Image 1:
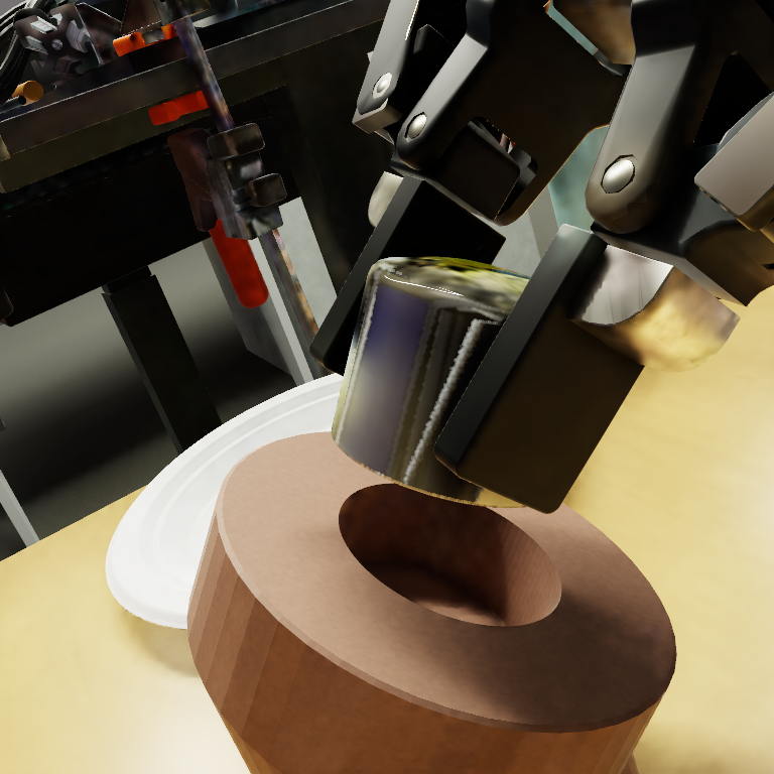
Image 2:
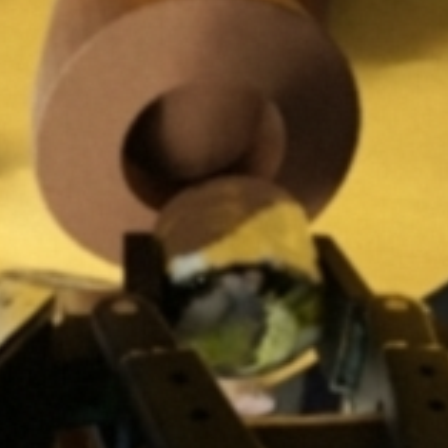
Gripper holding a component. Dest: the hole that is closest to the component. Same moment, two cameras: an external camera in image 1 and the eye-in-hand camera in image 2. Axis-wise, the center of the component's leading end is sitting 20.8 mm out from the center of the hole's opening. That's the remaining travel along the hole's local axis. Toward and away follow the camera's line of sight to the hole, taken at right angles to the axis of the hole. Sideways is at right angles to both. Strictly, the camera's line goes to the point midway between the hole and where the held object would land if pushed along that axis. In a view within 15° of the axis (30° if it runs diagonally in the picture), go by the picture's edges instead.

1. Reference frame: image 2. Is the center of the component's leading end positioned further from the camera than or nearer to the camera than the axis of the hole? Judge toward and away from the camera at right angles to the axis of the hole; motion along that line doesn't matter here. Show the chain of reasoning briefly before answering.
Image 2: leading end at [229, 239], hole at [204, 153]
Image 1: leading end at [443, 457], hole at [450, 547]
Let g be the gap along the axis, d the offset away from image 2's camera, and s the offset to the right in image 2
s ≈ -1.8 mm
In image 2 it looks 21.9 mm out along the axis: 0.59 g + 0.81 d + 0.01 s = 21.9
In image 1 it looks 13.2 mm out along the axis: 0.87 g - 0.44 d - 0.21 s = 13.2
Solving: g = 20.8 mm, d = 11.9 mm
So: further

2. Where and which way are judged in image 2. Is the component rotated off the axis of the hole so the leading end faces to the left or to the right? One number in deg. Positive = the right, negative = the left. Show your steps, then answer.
Leading end at [229, 239]
30 mm back along its center line: [242, 329]
If it were straight, that would be at [261, 327]
The difference has a component of 18.5 px to the left
At about 4.65 px/mm, that's 18.5 / 4.65 = 4.0 mm
Its back end leans asin(4.0 / 30) = 8° that way, so its leading end points to the right
So: 8

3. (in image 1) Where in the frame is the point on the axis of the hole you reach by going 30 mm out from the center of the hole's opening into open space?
[506, 406]

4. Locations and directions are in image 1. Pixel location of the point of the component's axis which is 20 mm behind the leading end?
[473, 345]

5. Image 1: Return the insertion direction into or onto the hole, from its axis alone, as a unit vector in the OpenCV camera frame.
[-0.30, 0.88, 0.36]

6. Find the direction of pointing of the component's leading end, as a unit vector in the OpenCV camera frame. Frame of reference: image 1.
[-0.23, 0.94, 0.25]

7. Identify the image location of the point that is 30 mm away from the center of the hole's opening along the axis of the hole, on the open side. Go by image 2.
[232, 226]

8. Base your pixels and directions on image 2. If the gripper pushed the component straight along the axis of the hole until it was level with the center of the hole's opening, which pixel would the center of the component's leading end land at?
[211, 189]

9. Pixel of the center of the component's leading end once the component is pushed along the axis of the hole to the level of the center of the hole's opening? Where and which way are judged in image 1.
[404, 558]
